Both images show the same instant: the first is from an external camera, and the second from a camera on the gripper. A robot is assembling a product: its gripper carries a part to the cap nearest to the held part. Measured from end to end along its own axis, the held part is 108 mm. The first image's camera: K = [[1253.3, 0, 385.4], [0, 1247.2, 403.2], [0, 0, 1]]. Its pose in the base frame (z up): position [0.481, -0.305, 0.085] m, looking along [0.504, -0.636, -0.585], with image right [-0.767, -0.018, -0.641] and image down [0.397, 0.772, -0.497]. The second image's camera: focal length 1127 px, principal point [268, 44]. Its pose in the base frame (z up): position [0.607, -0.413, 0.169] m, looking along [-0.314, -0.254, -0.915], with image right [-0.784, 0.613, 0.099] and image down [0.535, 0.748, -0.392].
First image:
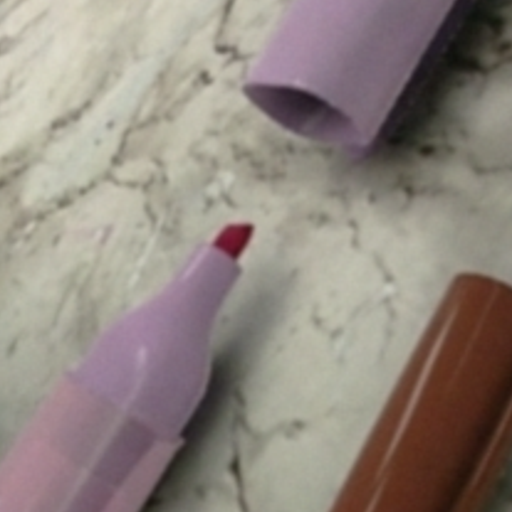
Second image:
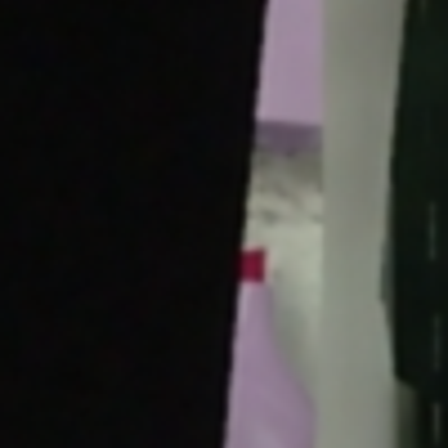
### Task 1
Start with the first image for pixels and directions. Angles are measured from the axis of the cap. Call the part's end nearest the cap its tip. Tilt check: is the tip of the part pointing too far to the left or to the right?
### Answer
right
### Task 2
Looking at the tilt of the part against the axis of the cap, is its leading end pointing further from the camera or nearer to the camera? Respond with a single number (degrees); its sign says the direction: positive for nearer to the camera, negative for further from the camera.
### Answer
-1.2
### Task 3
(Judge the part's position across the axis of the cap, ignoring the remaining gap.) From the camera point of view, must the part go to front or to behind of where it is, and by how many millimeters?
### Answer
To front, 4.7 mm
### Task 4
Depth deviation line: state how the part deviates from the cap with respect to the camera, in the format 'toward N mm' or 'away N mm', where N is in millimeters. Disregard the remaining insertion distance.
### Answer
away 4.7 mm
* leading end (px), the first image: [245, 222]
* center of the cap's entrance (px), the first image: [304, 114]
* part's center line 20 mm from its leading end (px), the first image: [166, 341]
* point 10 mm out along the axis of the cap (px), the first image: [267, 176]
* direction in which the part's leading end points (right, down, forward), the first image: [0.53, -0.84, 0.14]
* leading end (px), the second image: [252, 246]
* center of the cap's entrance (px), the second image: [288, 136]
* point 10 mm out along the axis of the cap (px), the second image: [284, 202]
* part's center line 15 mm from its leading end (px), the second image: [244, 352]
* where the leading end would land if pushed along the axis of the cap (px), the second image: [260, 138]
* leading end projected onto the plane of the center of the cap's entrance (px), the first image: [303, 125]
